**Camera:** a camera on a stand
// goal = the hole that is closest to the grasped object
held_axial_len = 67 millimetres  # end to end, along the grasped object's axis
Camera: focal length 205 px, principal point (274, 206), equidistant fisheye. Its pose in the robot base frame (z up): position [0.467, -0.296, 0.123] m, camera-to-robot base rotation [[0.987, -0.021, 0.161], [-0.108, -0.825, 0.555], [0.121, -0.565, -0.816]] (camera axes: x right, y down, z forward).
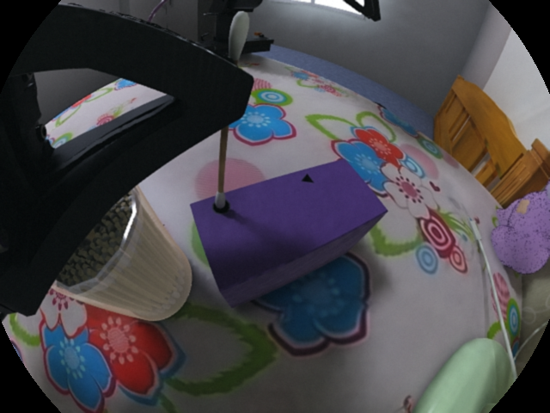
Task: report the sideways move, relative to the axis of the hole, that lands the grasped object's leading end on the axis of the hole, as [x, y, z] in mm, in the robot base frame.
[0.4, 0.7, 0.0]

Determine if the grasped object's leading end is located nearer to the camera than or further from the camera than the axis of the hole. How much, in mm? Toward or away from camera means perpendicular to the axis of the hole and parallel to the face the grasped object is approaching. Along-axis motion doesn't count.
1 mm nearer

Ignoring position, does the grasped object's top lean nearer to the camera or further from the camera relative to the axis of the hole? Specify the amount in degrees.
2.6° further

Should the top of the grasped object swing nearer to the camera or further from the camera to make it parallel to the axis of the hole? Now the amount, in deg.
2.6° nearer

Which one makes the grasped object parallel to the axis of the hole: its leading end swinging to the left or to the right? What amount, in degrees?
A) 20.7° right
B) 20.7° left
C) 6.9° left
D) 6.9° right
D

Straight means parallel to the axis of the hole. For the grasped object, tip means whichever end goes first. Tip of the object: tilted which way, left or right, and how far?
6.9° to the left

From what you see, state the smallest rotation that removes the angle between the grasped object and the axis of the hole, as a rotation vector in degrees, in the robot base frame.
[4, -6, 0]

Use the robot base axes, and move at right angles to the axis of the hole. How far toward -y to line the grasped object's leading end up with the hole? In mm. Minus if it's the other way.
-1

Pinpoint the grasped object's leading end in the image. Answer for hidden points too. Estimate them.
(220, 207)

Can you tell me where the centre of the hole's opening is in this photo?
(221, 206)

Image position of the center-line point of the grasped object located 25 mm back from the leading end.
(222, 157)

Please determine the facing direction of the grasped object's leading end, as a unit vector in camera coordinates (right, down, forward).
[-0.22, 0.62, 0.75]

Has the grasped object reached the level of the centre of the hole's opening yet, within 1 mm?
Yes

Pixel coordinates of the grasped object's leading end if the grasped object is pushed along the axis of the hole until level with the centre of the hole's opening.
(220, 207)
